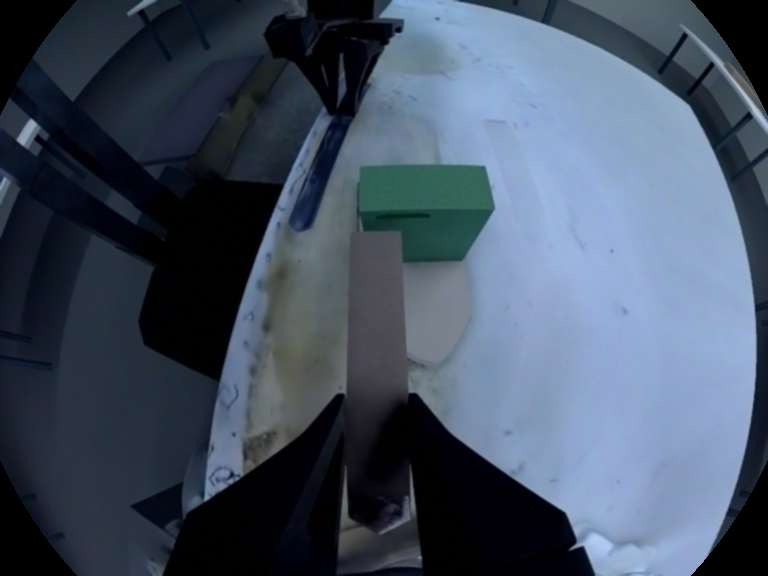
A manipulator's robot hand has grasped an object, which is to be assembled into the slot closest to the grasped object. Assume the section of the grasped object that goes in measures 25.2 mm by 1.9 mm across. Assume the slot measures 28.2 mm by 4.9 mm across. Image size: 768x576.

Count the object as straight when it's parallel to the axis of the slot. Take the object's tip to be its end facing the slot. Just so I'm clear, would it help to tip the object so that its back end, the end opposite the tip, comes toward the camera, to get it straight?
No

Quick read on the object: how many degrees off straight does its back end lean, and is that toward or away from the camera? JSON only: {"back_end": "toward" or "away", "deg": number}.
{"back_end": "toward", "deg": 10}

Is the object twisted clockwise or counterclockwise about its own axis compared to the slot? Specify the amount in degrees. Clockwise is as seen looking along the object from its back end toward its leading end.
1° clockwise

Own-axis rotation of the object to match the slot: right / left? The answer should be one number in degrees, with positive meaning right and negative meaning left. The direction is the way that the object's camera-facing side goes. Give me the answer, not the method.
-1

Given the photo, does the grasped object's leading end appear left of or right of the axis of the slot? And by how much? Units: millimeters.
14.0 mm left

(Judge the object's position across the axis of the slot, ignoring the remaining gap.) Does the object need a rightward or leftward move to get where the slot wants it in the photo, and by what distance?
Rightward, 14.0 mm

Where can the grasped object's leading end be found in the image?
(375, 232)

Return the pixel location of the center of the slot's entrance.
(402, 215)

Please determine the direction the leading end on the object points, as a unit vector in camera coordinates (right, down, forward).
[-0.02, -0.91, 0.42]

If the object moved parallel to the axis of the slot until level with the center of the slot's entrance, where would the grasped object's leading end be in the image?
(375, 216)
